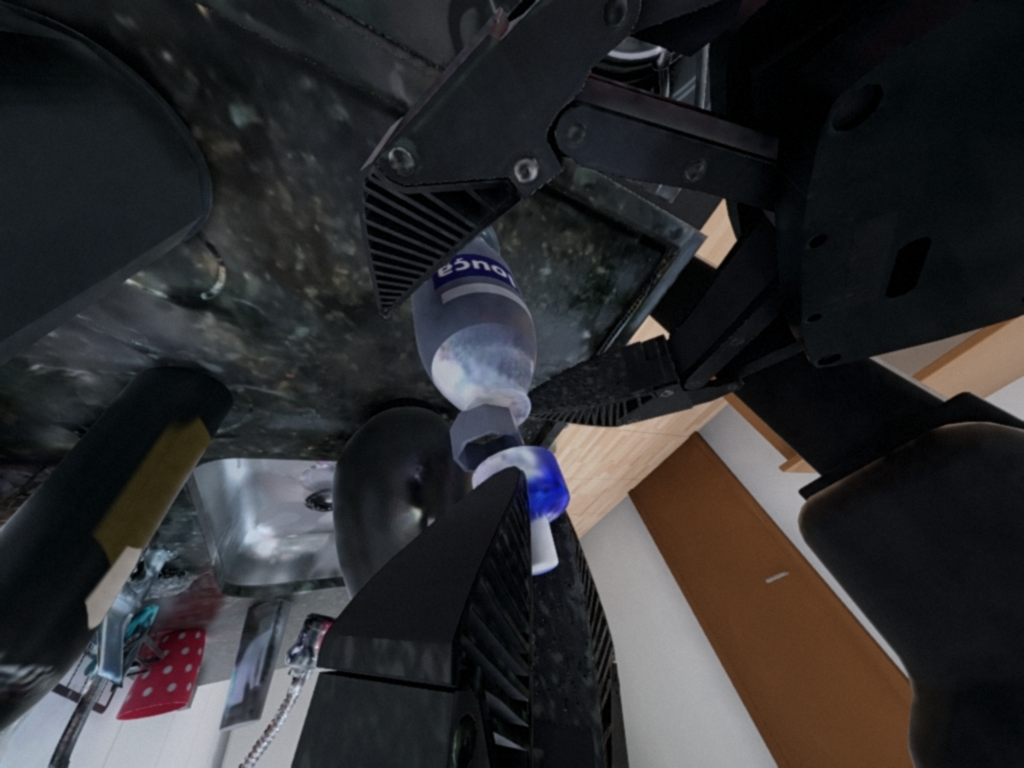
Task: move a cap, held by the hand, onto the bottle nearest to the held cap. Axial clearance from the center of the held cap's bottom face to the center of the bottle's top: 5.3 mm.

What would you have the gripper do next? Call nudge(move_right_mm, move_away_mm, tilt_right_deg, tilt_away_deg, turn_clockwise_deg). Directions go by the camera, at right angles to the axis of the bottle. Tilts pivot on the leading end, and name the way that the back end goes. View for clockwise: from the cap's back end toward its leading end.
nudge(-6.5, -7.1, 0, 0, 0)
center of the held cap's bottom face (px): (514, 471)
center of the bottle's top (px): (490, 453)
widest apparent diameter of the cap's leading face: 87 px
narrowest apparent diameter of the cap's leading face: 46 px
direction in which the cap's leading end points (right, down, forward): [-0.23, -0.66, 0.71]
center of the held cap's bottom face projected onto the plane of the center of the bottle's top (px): (511, 459)
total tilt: 0.7 deg
